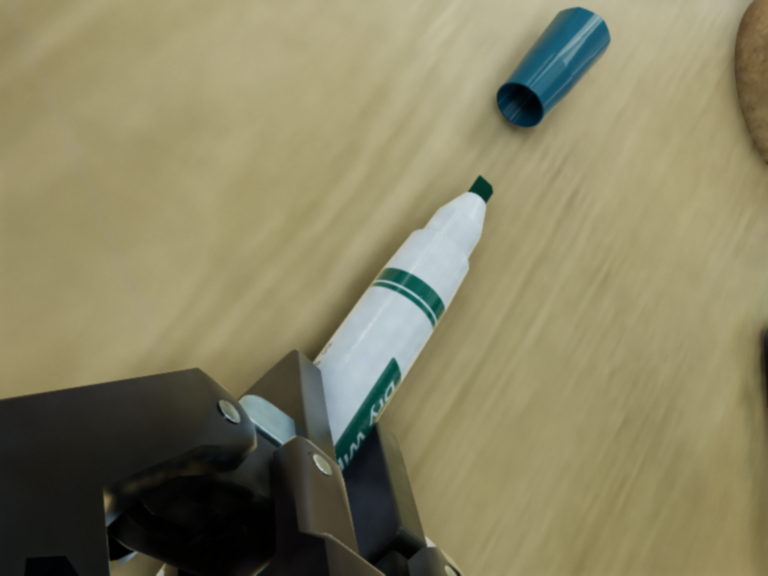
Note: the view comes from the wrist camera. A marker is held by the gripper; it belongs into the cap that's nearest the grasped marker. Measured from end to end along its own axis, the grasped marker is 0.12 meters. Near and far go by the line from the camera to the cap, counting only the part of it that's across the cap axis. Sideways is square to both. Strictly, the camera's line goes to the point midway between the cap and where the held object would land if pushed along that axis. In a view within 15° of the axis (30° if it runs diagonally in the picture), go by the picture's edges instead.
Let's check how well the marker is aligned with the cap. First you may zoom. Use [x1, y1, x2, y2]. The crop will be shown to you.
[390, 50, 630, 290]
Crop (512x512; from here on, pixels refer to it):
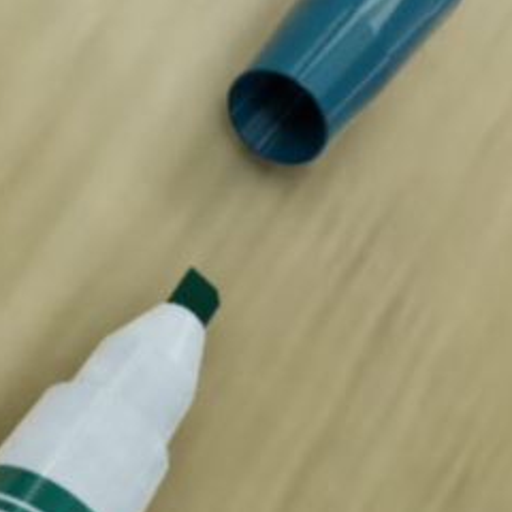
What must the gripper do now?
Swing the marker's rear end 4° left and 3° closer to the camera, pivoting on its leading end. Shift the marker 0.005 m left. Then guide it straight in.
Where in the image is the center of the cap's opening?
(276, 118)
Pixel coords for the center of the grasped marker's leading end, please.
(203, 275)
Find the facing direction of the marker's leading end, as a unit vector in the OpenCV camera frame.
[0.52, -0.74, 0.42]
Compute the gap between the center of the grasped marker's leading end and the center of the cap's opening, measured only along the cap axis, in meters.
0.025 m
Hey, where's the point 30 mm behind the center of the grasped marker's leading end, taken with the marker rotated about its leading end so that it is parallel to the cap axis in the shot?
(60, 448)
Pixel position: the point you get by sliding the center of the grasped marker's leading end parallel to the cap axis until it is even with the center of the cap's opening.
(309, 149)
